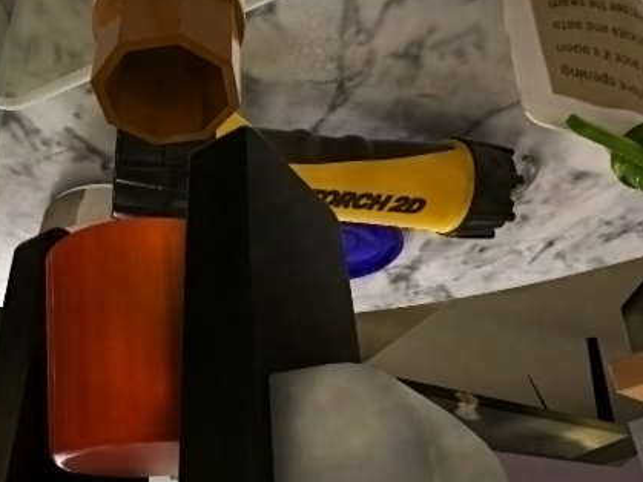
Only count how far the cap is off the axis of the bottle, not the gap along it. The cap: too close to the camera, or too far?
Too far
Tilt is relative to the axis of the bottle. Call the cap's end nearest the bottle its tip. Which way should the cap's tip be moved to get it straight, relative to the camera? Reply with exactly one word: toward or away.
away
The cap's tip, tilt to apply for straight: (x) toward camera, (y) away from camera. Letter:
y
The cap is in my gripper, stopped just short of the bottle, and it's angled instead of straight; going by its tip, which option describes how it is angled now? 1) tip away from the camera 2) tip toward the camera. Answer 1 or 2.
2
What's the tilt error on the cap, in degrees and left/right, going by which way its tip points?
5° left
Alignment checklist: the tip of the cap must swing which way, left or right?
right
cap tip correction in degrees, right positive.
5
